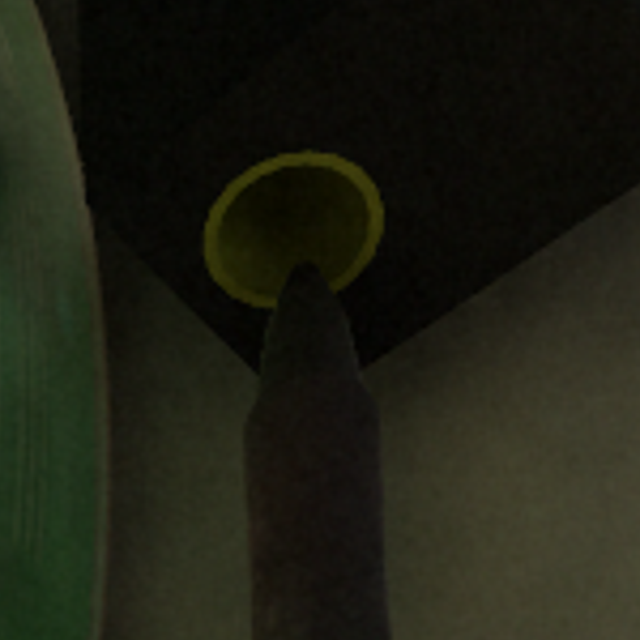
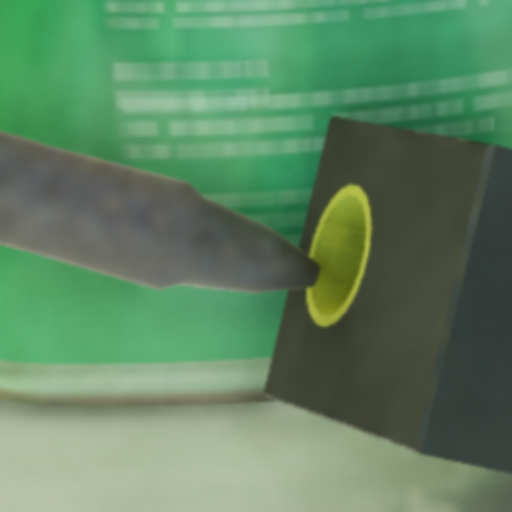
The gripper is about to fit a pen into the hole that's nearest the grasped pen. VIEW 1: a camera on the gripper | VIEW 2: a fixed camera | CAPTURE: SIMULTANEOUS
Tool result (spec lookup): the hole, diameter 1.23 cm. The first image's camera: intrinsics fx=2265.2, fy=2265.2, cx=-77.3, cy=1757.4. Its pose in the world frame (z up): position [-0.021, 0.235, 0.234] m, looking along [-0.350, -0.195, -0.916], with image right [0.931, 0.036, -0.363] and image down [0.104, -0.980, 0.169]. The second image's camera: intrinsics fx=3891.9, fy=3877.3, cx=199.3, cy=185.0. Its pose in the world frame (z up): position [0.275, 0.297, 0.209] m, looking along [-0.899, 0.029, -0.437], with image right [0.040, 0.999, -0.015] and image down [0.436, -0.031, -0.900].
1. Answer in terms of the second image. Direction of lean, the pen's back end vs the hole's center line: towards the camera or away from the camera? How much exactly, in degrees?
Towards, 1°
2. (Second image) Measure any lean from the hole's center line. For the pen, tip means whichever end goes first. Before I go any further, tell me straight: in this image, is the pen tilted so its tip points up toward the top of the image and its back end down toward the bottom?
No
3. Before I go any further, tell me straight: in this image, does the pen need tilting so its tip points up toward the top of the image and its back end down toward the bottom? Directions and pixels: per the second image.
Yes
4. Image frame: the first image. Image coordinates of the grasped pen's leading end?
x=303, y=275
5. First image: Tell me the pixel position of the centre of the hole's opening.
x=292, y=233
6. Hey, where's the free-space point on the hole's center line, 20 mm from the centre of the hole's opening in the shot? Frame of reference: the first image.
x=304, y=440
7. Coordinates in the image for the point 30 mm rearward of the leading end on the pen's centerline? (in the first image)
x=317, y=578
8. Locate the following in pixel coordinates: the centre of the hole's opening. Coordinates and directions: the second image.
x=338, y=255
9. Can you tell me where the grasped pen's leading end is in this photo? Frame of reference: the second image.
x=313, y=274
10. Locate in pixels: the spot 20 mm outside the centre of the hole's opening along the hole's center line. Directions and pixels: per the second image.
x=155, y=212
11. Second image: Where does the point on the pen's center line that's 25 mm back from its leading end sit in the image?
x=86, y=212
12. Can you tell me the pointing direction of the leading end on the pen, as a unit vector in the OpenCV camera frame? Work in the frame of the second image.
[0.90, 0.25, 0.37]
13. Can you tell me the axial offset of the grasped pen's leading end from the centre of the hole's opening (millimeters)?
1.8 mm
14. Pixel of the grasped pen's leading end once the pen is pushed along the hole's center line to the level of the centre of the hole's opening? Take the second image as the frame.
x=329, y=278
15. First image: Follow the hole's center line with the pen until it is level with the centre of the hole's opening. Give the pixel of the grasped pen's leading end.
x=302, y=257
